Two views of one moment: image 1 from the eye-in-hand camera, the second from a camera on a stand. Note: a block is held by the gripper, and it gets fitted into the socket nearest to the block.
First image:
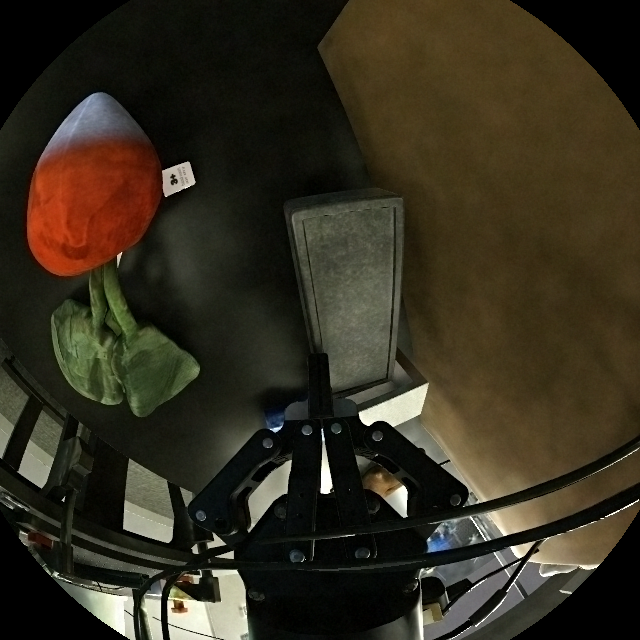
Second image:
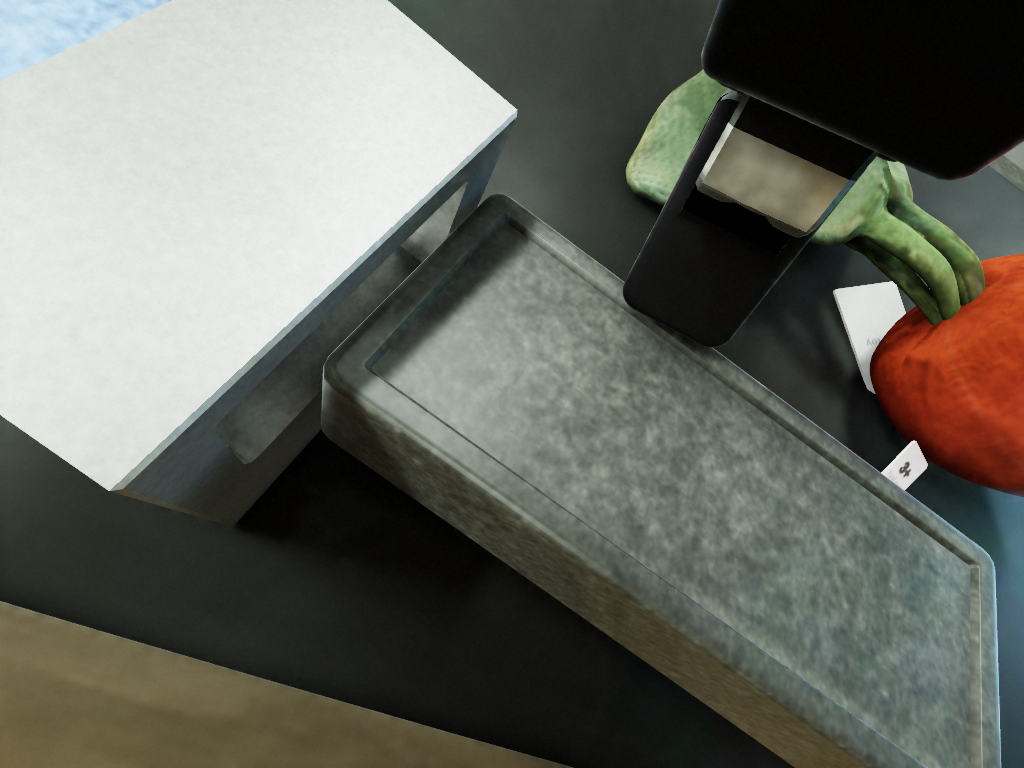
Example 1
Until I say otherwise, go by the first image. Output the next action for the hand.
Swing the block's rear end 3 degrees away from the camera, pivoting on its leading end. Turn it 5 degrees counterclockwise, as seen from its rear end. Move the block 14.5 mm right and 1.7 mm toward the camera. Then slide it straight in.
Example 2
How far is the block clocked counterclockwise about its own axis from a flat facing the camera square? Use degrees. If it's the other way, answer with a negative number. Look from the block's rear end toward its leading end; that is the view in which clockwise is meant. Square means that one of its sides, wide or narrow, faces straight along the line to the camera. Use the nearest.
16
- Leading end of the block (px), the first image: (353, 377)
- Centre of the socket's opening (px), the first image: (372, 380)
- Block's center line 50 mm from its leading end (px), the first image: (350, 326)
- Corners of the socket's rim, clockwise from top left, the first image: (332, 379), (393, 357), (413, 381), (347, 408)
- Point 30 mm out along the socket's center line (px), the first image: (373, 351)
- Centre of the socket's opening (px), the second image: (356, 325)
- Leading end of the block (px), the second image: (406, 306)
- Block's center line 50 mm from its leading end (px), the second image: (613, 455)
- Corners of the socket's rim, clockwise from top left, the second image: (211, 429), (469, 178), (434, 270), (247, 468)
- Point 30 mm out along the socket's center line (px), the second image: (496, 433)
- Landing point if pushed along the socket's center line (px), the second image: (396, 298)
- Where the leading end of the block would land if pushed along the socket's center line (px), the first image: (353, 379)
